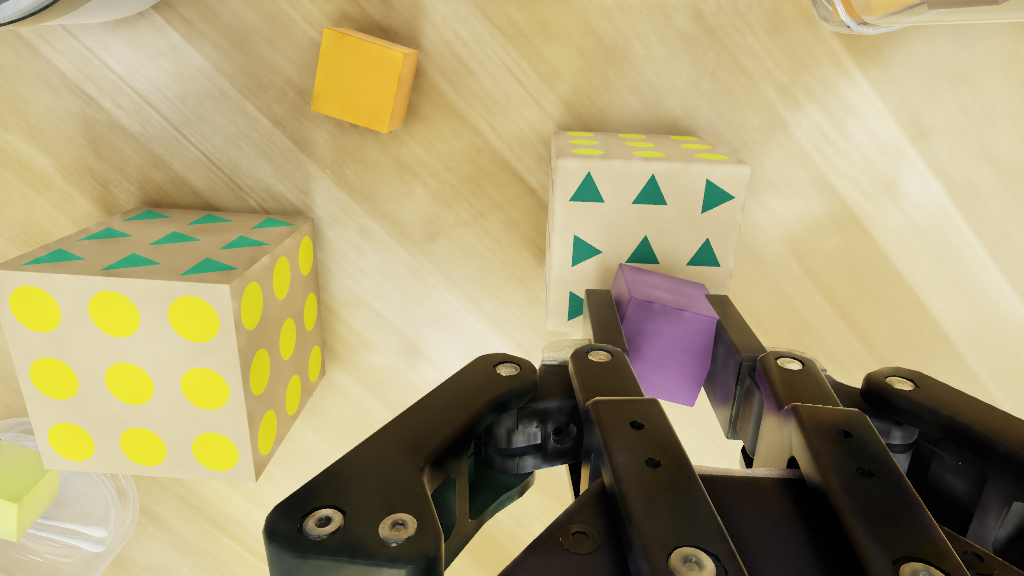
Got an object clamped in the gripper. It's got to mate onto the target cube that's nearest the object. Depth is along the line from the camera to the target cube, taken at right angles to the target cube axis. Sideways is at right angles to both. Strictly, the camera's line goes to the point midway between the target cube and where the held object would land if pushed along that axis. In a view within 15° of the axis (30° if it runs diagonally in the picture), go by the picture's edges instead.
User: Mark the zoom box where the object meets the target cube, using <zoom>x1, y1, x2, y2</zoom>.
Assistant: <zoom>470, 66, 980, 576</zoom>
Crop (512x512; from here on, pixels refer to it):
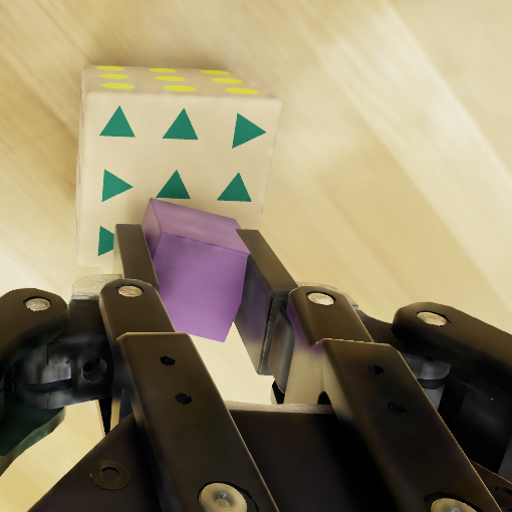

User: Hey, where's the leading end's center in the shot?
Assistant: x=178, y=248

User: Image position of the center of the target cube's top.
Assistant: x=174, y=188

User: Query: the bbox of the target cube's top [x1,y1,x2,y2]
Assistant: [76, 91, 284, 275]

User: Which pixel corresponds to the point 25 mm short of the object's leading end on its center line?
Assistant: x=193, y=289

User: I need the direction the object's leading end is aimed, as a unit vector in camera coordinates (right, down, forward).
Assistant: [0.05, -0.37, 0.93]

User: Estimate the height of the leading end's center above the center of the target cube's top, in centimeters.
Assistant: 0.72 cm

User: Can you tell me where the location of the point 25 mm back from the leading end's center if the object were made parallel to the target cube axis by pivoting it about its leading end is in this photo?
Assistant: x=194, y=289

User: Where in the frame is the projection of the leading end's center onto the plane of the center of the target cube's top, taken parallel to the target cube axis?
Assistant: x=174, y=238

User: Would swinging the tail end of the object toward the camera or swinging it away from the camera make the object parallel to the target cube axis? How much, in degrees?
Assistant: Away, 0.5°

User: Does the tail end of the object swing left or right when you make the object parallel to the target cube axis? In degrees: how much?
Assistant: Right, 0.3°

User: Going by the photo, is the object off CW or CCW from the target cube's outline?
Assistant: It's off 12.2° CW.

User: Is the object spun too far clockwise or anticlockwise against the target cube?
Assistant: clockwise

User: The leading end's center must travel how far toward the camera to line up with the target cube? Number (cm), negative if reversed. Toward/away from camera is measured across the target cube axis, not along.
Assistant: 1.45

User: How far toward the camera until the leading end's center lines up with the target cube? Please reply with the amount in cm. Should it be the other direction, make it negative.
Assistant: 1.45
